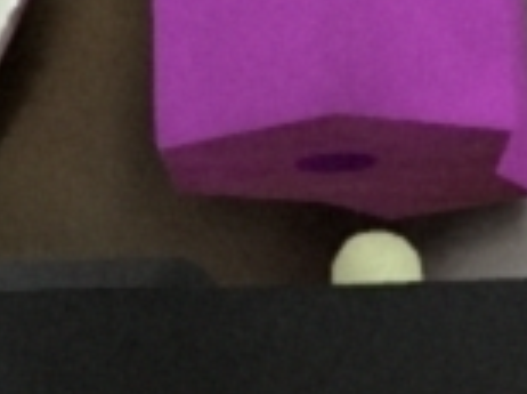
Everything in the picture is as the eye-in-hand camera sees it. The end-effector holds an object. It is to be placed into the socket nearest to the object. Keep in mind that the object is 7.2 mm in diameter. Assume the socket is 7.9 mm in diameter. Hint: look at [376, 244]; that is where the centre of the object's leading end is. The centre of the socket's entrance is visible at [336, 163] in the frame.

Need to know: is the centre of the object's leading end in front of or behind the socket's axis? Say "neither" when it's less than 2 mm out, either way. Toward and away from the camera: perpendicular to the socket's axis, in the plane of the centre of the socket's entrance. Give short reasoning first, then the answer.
Leading end at [376, 244], socket at [336, 163]
Gap along the axis ≈ 9.2 mm
Pushed straight in, it lands at [369, 137]
Its miss has a component of 23.2 px toward the viewer
Scale that way ≈ 2.66 px/mm
Offset = 23.2 / 2.66 = 8.7 mm
Answer: in front

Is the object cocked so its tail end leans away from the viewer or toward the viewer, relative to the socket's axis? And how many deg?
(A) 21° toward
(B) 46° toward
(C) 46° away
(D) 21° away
A

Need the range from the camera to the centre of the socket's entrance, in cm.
14.6 cm

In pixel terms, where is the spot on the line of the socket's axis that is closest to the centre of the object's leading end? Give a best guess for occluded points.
[342, 263]

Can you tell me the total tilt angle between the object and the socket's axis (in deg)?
21°
